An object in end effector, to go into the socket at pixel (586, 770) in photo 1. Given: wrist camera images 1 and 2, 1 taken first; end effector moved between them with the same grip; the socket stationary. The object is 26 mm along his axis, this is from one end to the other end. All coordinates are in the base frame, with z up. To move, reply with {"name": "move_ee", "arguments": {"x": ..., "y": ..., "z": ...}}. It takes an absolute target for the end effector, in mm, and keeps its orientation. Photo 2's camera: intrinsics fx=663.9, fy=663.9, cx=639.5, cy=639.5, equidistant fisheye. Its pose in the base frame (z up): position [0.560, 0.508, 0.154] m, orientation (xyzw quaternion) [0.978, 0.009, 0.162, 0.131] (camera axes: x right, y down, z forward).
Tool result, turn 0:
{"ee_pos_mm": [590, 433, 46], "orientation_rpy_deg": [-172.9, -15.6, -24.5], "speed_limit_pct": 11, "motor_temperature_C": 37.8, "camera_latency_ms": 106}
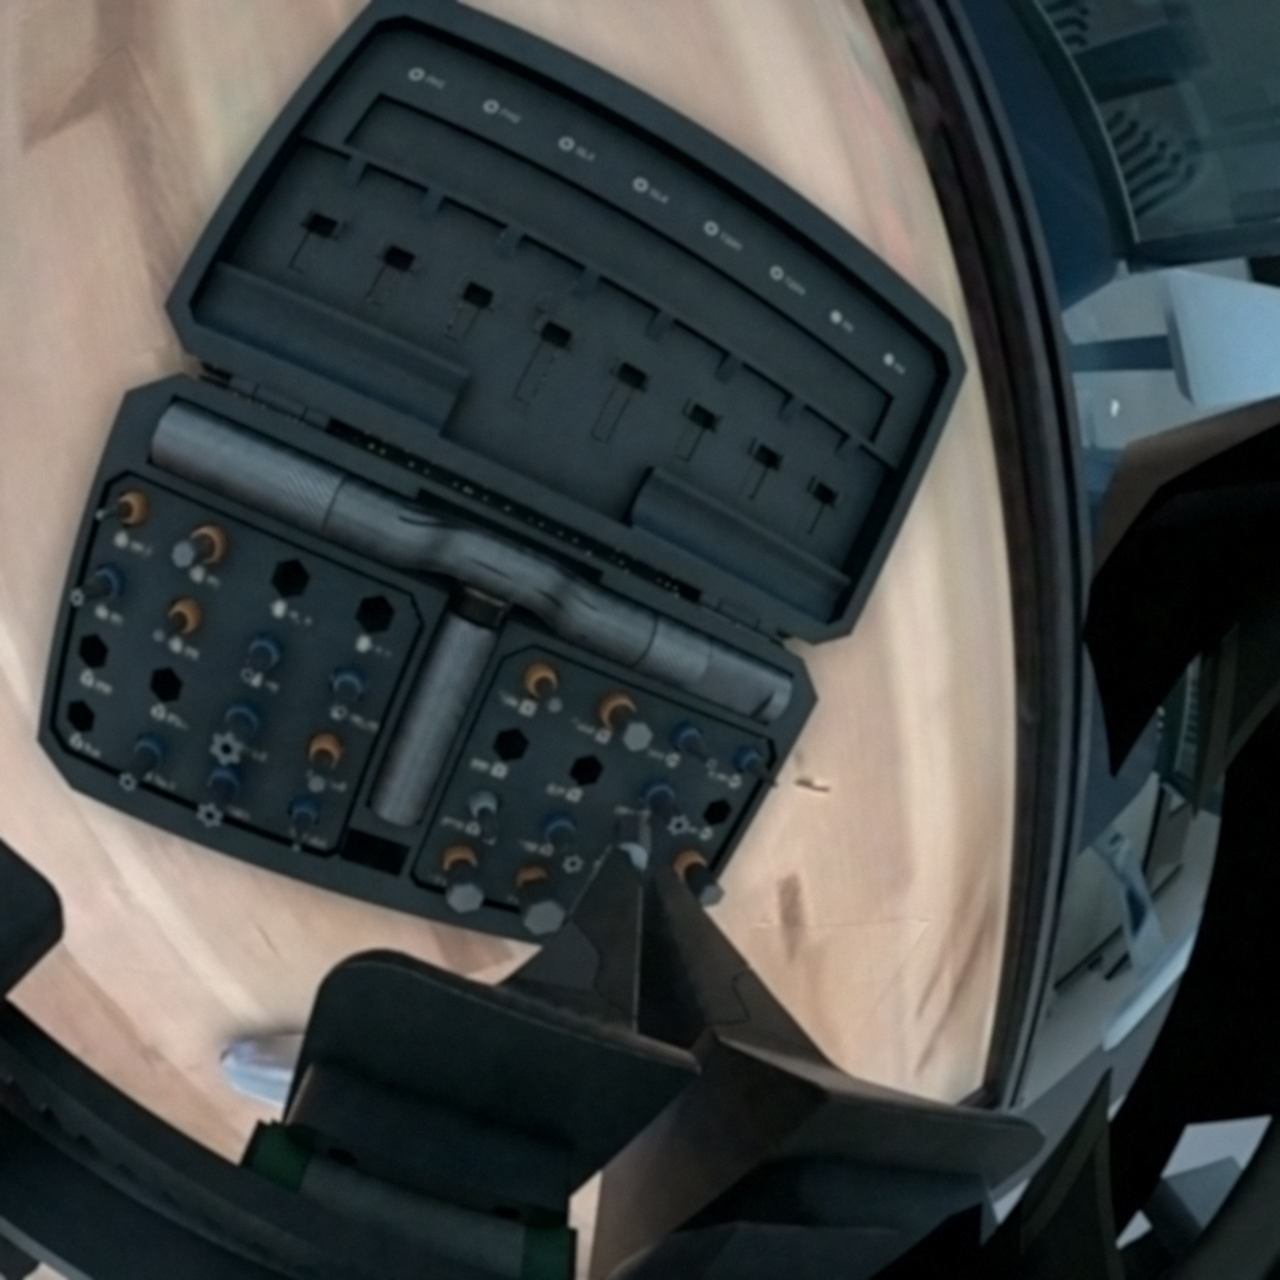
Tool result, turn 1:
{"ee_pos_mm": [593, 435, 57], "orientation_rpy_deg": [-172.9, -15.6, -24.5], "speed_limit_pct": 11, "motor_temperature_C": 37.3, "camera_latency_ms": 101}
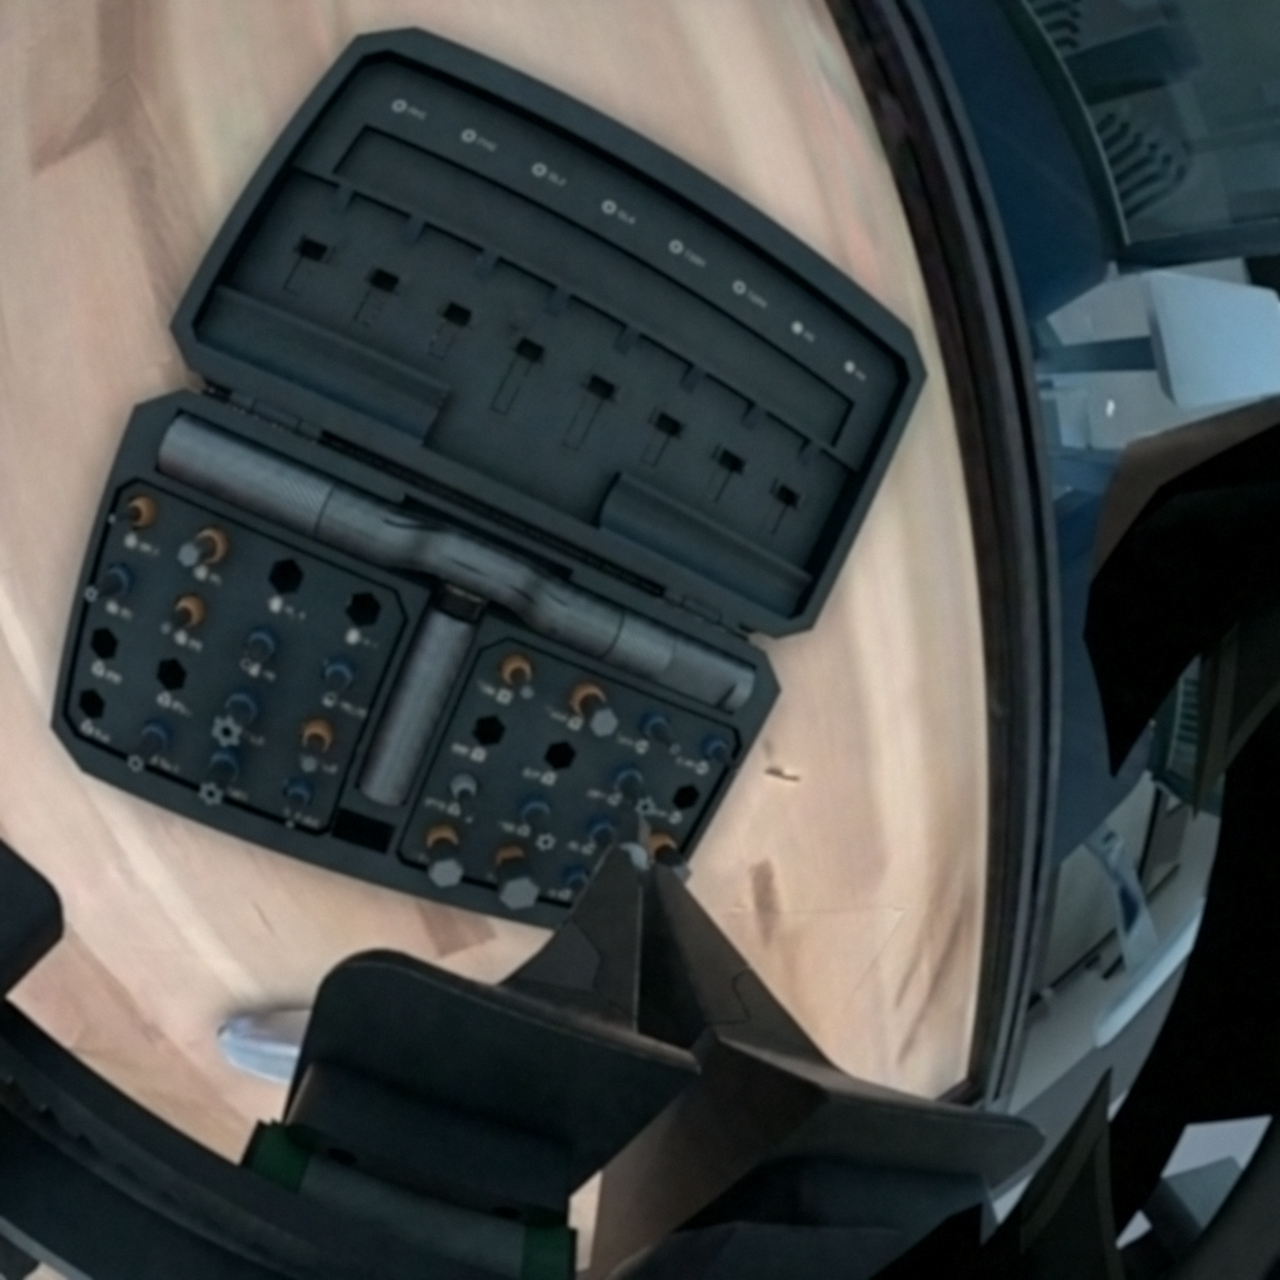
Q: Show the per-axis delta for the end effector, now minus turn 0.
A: [3, 2, 11]

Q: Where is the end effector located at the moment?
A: [593, 435, 57]

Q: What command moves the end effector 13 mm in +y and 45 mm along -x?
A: {"name": "move_ee", "arguments": {"x": 548, "y": 448, "z": 57}}
